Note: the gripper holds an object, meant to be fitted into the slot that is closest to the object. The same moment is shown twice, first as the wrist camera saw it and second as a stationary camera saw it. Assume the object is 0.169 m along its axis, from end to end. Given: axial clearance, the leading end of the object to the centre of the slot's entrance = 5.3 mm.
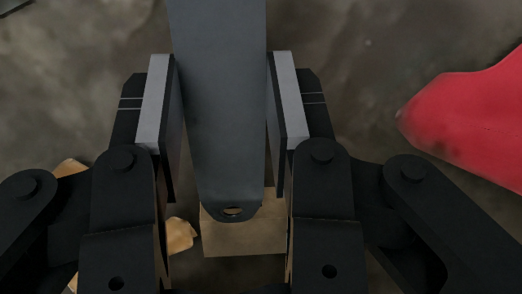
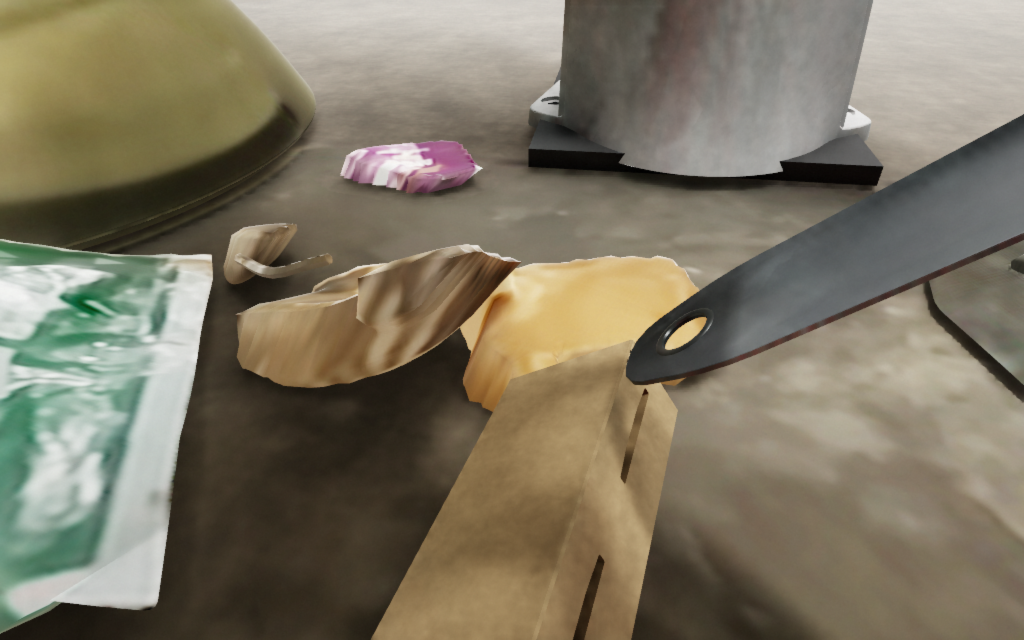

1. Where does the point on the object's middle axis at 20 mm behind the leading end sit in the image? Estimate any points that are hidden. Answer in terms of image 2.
(738, 308)
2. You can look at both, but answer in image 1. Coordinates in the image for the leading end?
(233, 222)
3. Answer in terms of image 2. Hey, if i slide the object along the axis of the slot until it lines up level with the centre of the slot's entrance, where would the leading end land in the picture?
(602, 369)
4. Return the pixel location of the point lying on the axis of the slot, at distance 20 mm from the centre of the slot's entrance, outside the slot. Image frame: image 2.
(747, 404)
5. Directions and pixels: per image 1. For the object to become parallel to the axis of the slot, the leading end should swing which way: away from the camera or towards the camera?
Towards
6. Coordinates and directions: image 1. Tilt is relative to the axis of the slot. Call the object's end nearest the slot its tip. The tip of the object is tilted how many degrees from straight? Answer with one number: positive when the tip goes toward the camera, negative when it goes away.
-9°
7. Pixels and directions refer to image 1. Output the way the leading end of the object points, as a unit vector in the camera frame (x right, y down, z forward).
[-0.01, 0.59, 0.81]
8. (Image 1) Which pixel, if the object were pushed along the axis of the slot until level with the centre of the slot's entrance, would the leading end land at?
(234, 229)
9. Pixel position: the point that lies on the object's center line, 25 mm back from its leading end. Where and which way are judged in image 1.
(231, 193)
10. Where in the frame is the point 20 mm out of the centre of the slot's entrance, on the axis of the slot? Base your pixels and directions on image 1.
(236, 178)
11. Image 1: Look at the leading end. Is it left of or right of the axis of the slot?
Left
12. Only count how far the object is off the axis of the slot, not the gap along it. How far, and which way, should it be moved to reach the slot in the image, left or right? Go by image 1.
2.2 mm right
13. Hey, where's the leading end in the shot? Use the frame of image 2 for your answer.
(629, 361)
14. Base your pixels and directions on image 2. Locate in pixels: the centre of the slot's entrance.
(635, 431)
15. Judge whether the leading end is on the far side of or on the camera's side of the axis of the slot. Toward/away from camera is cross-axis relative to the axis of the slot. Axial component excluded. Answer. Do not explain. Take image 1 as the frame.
Camera's side
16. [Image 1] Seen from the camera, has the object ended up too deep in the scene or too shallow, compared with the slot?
Too shallow
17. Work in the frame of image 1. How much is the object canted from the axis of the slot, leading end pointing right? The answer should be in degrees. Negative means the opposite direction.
1
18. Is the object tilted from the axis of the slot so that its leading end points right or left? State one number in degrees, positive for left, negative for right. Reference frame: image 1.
-1
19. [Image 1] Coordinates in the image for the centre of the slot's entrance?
(237, 206)
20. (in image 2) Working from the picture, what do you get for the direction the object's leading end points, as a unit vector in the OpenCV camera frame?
[-0.68, 0.42, 0.59]
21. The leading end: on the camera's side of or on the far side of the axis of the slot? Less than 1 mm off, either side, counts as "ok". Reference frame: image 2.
Camera's side
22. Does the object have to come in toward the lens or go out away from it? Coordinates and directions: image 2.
out
